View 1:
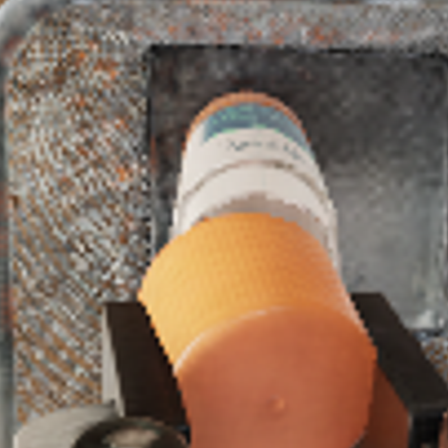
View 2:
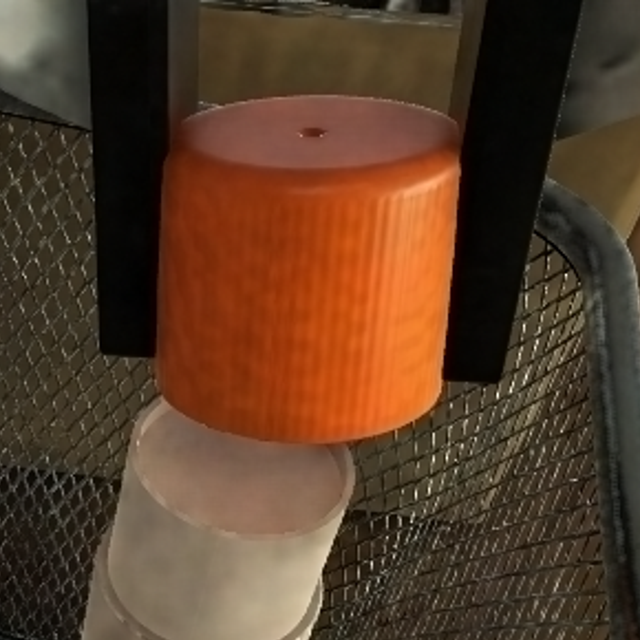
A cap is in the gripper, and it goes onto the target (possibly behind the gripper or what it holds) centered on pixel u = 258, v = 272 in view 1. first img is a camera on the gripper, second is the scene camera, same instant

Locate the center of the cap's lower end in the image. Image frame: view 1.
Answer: (238, 302)

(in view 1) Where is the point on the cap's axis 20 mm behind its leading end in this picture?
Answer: (267, 384)

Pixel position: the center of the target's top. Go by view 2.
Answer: (242, 455)

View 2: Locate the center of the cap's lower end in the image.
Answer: (294, 377)

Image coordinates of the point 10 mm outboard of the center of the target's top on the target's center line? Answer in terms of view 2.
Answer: (262, 385)

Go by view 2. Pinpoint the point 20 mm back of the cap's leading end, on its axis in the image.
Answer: (308, 180)

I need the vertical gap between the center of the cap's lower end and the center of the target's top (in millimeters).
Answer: 10.6 mm

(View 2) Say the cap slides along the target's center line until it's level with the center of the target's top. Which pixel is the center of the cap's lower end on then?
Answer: (271, 452)

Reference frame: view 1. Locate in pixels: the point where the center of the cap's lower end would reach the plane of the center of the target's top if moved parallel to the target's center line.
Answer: (237, 281)

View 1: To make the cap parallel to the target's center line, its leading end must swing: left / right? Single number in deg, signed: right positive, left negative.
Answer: 9

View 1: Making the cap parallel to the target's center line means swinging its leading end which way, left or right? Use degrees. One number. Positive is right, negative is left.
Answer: 9

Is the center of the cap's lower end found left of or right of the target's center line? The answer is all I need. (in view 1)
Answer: left

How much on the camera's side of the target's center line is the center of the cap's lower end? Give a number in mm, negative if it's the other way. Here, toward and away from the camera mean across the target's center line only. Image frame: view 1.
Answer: -1.2

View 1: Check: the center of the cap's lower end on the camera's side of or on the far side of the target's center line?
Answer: far side

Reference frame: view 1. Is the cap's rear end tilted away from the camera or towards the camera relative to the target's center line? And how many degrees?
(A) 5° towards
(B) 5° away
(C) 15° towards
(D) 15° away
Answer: D

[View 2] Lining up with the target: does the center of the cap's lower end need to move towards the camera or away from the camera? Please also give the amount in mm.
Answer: towards, 1.7 mm
